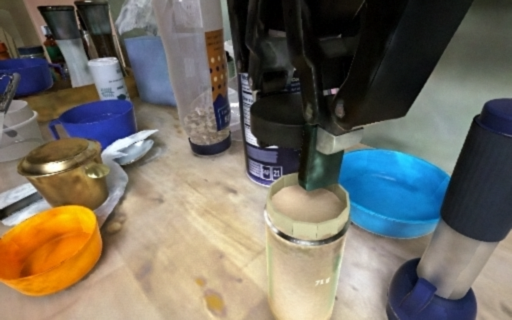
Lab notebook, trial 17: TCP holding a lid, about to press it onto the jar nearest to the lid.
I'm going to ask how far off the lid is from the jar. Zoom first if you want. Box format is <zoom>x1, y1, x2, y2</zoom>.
<zoom>200, 80, 380, 260</zoom>
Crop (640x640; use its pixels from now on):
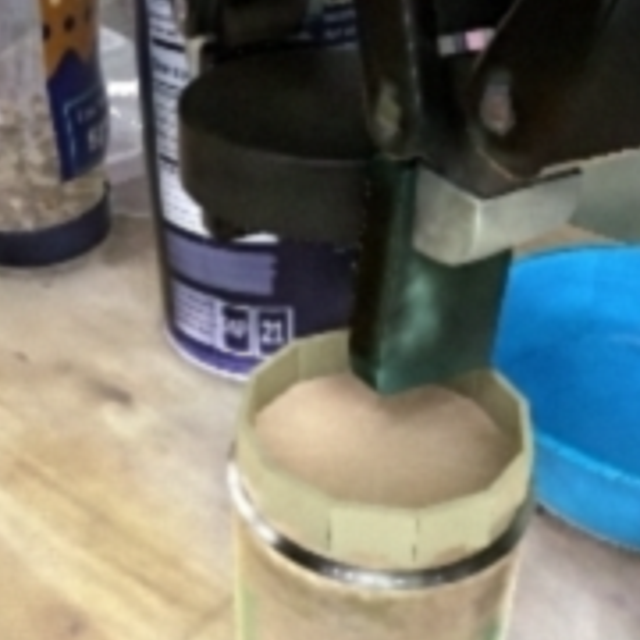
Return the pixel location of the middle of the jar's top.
(382, 409)
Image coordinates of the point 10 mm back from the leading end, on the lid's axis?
(335, 113)
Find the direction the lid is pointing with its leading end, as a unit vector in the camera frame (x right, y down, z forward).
[0.03, 0.85, 0.53]
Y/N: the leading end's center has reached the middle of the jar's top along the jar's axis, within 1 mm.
No
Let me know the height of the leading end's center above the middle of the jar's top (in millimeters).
26.6 mm
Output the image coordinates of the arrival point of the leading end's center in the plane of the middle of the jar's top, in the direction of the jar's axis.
(326, 308)
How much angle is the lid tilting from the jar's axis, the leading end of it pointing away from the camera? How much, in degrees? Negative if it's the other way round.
0
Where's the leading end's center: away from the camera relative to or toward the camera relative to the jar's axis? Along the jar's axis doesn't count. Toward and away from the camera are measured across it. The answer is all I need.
Away
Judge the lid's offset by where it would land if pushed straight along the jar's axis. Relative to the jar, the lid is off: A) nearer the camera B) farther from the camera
B
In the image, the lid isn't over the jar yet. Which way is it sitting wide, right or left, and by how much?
Left, 10.0 mm
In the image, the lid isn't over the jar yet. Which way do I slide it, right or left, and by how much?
Right, 10.0 mm
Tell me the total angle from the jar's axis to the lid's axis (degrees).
0 degrees
